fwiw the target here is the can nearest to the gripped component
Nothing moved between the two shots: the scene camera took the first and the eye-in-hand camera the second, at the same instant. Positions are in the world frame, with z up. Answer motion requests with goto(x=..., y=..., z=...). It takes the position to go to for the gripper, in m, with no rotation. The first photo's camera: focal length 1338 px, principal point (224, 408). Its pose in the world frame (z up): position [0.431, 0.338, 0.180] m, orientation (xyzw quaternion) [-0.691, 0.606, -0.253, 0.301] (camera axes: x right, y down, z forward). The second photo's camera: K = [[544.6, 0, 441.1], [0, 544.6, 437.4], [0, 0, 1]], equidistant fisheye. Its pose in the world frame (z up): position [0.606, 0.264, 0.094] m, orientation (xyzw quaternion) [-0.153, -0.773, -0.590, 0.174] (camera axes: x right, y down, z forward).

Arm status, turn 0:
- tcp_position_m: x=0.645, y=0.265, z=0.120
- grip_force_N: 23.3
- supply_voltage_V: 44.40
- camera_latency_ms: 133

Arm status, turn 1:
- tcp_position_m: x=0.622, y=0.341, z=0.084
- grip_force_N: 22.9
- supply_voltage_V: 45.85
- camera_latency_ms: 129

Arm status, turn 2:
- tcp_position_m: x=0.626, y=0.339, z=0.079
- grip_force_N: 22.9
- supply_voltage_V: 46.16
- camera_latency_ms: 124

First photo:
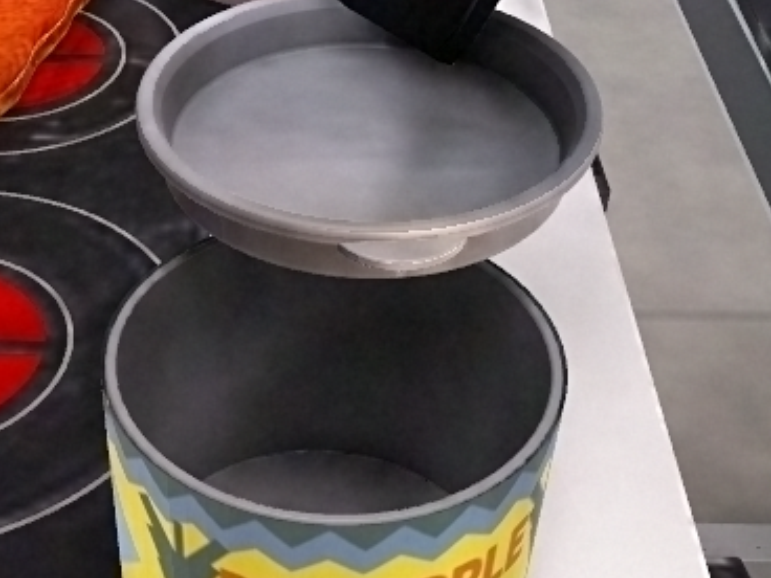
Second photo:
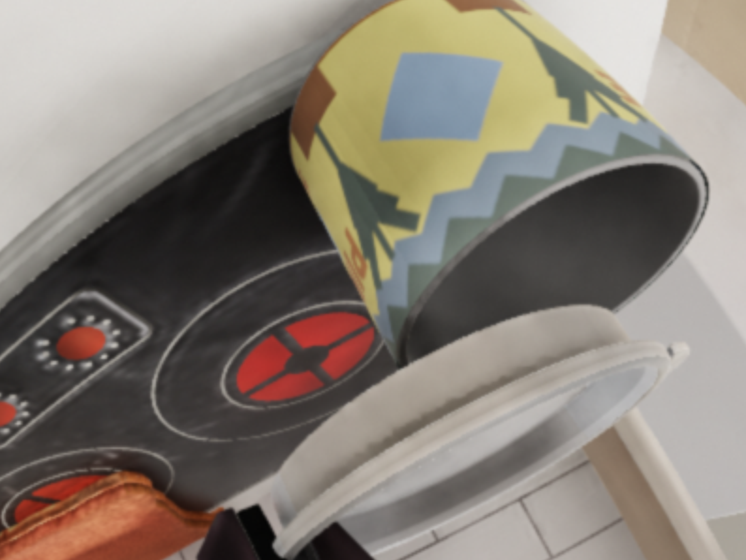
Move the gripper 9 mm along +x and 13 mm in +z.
goto(x=0.635, y=0.339, z=0.092)

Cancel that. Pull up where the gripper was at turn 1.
x=0.622, y=0.341, z=0.084

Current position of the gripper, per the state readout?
x=0.626, y=0.339, z=0.079
